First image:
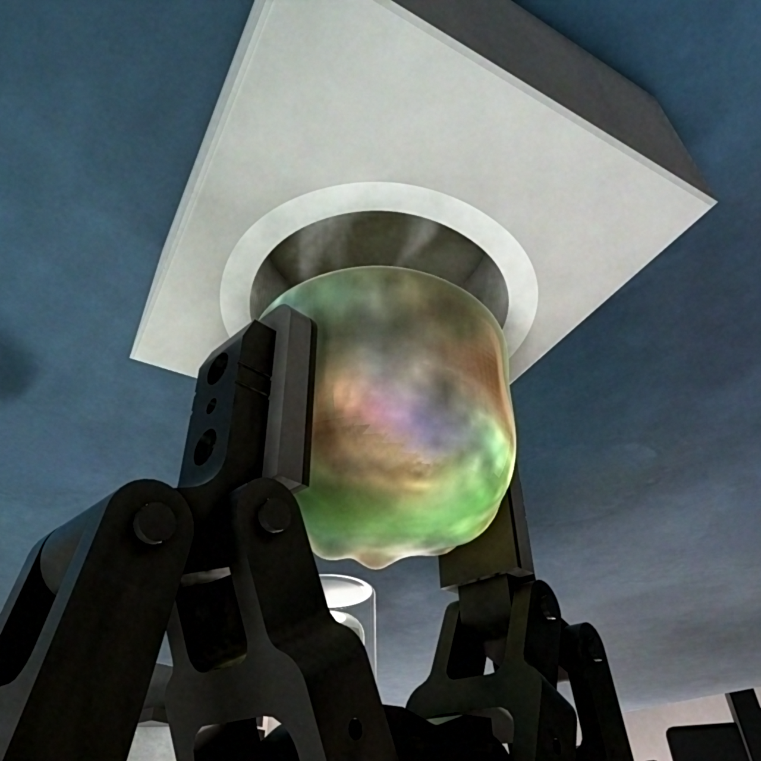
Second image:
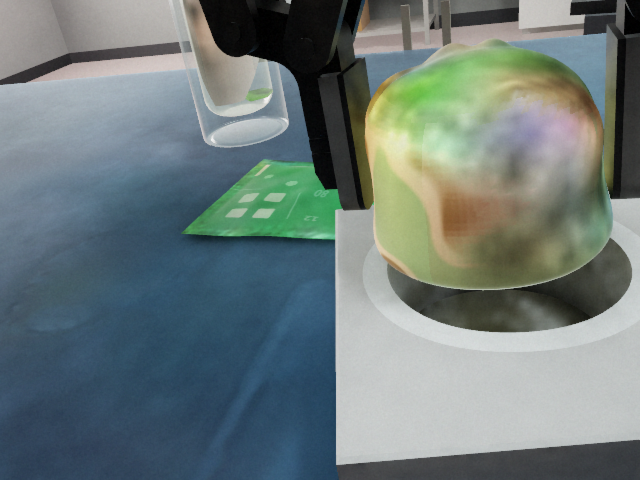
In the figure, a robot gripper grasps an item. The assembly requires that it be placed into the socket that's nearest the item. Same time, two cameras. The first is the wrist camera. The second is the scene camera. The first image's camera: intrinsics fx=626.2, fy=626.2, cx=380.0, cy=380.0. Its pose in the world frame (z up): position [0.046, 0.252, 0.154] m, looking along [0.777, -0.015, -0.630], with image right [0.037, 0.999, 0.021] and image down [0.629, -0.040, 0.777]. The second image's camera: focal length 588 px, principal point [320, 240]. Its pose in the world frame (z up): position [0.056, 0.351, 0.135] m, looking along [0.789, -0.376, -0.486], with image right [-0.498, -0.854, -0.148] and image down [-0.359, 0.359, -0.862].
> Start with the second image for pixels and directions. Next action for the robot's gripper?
Swing the item's rear end 3 degrees right and 3 degrees toward the camera, pivoting on its leading end. Move the item 3.8 mm right and 5.2 mm toward the camera. Then push it straight in.
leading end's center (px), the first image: [376, 348]
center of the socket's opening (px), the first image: [379, 316]
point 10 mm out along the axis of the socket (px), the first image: [380, 346]
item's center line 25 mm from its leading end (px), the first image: [379, 436]
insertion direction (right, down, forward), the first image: [-0.02, -0.78, 0.63]
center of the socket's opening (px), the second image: [502, 261]
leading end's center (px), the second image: [488, 236]
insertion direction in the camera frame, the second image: [0.15, 0.86, 0.49]
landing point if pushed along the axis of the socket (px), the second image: [488, 251]
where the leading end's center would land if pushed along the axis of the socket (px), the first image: [376, 334]
